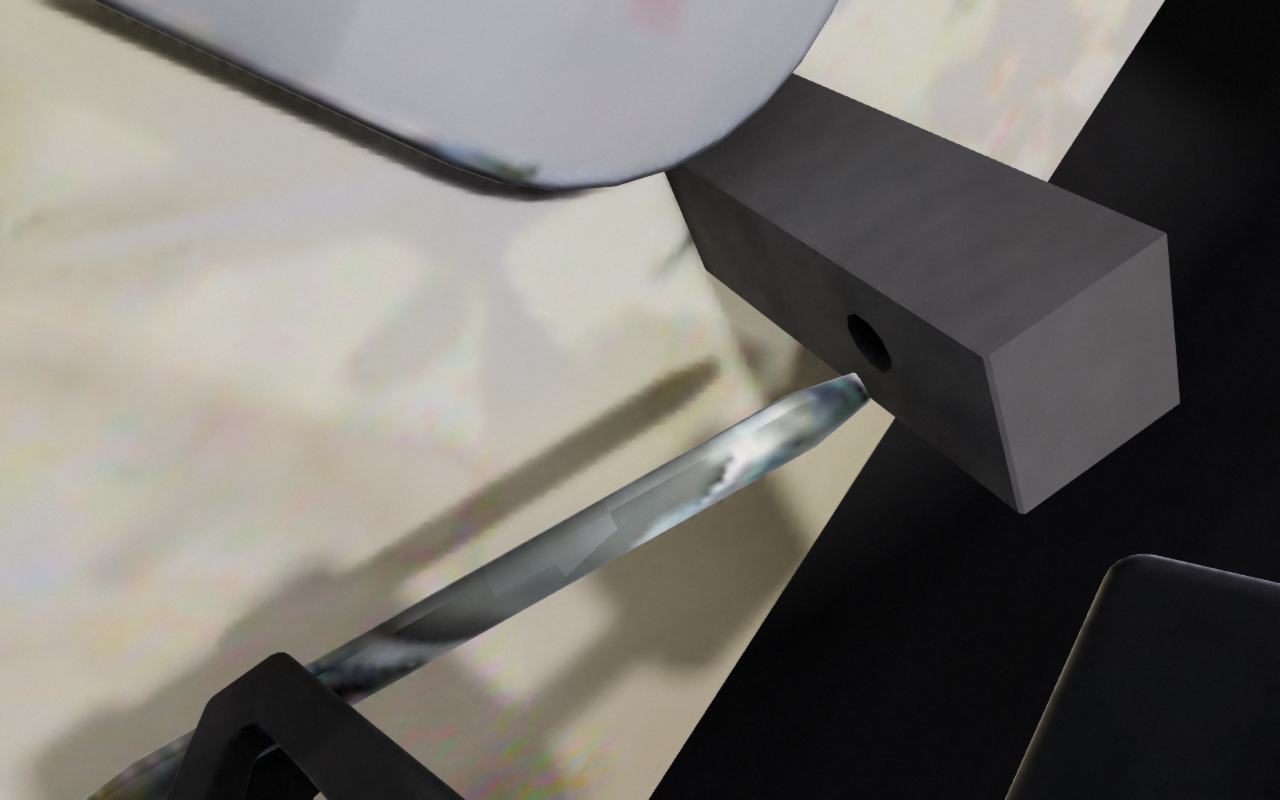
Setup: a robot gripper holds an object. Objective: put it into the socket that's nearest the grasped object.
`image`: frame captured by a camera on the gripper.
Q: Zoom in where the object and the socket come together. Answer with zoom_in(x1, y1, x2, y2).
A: zoom_in(690, 280, 1000, 590)
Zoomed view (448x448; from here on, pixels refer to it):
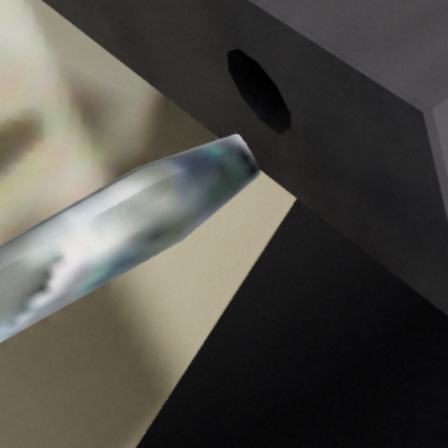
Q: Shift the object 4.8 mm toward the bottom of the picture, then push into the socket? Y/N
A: No. That move goes the wrong way. Swing the object's tail end 4.9° toward the bottom of the picture and 10.2° nearer to the camera, pivoting on its leading end. Shift the object 4.8 mm toward the top of the picture. Then push it straight in.
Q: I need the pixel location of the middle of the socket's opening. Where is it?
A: (258, 92)
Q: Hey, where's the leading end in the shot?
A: (248, 154)
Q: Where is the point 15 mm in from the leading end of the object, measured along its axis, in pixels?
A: (125, 223)
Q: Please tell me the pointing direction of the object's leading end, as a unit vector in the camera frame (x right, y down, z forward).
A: [0.87, -0.49, -0.05]
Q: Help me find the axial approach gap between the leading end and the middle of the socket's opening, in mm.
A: 4.9
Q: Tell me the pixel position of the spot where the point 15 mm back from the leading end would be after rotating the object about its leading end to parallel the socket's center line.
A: (134, 231)
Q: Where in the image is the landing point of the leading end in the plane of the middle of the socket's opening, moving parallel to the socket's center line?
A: (285, 129)
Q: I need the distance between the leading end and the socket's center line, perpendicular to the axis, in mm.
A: 4.8
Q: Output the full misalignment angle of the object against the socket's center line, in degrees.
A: 11.3
